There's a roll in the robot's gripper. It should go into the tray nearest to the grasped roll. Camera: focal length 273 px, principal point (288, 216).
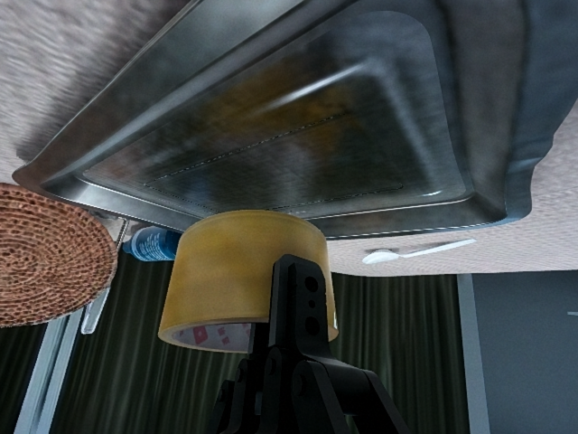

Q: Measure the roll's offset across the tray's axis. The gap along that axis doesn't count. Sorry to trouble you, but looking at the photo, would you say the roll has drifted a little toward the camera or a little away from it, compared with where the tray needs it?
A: away
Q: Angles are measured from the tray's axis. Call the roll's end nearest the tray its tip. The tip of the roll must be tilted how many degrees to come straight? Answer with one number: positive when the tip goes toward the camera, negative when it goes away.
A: +19°
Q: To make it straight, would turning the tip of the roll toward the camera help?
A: Yes
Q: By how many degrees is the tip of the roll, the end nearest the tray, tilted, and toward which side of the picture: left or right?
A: 3° to the left
